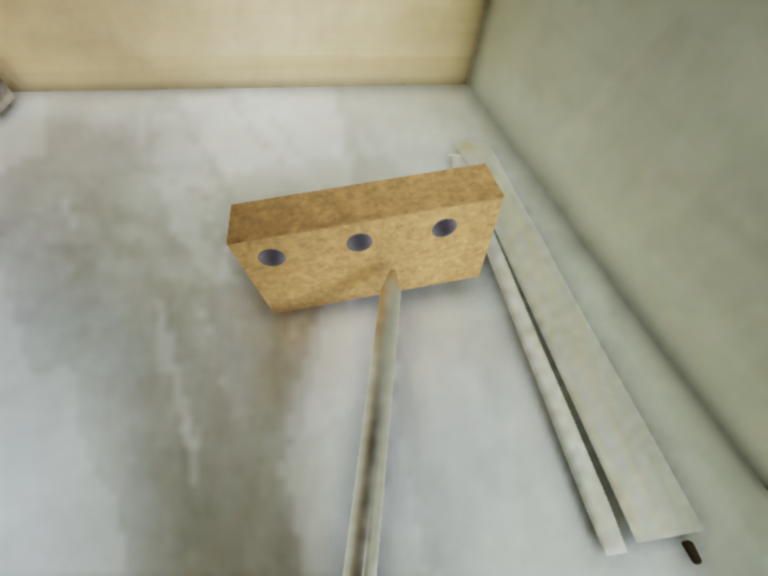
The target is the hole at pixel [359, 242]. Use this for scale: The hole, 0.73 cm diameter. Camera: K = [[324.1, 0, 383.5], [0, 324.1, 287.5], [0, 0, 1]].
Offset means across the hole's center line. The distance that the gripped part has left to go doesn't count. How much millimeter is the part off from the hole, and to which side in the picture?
8.4 mm to the right
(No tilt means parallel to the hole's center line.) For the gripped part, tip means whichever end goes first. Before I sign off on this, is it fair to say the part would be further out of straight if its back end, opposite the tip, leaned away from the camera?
No
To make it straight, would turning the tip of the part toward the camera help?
Yes
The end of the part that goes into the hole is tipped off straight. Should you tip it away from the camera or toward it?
toward
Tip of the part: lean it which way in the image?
Left
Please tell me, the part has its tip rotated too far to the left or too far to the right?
Too far to the right.
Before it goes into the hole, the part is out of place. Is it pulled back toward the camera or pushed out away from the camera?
Pushed out
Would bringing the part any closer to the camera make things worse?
No
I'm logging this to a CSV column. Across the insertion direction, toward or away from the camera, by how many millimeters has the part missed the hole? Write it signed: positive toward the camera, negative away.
-9.0
